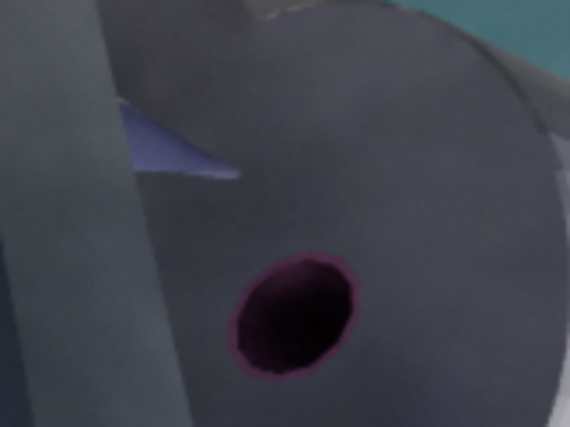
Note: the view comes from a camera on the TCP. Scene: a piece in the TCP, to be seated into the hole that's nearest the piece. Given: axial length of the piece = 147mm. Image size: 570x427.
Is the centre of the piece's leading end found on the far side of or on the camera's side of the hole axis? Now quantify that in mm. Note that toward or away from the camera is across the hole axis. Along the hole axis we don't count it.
1.5 mm to the camera's side
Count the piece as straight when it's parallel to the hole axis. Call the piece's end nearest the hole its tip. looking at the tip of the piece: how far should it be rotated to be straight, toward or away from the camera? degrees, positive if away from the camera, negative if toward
-10°
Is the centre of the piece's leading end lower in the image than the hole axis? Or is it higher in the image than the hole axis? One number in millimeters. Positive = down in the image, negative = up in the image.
-7.9
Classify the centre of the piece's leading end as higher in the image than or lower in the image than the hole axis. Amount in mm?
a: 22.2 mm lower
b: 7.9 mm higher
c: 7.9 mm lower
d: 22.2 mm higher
b
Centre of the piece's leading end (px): (236, 174)
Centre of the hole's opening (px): (293, 316)
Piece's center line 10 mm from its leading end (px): (157, 151)
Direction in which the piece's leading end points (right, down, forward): [0.54, 0.28, 0.79]
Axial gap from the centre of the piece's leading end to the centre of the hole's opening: 12.2 mm
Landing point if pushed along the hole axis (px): (344, 215)
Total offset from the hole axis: 8.0 mm
